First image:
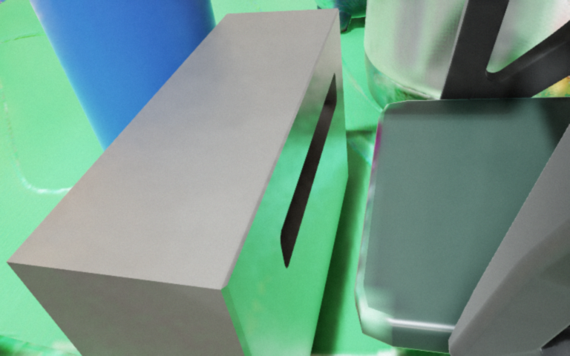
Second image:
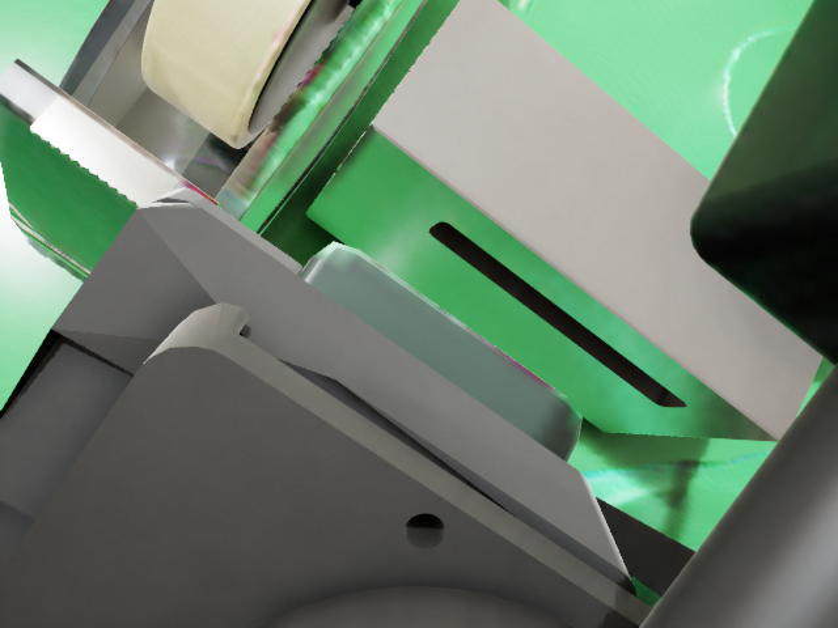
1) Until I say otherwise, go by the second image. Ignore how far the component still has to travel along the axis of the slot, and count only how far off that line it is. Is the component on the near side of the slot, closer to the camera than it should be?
Yes
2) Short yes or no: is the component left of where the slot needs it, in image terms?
Yes
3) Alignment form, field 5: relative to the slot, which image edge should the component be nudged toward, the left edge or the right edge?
Right edge
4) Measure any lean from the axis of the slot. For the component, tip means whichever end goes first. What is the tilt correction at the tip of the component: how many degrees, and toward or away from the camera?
2° toward the camera
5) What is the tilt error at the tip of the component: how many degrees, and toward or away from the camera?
2° away from the camera
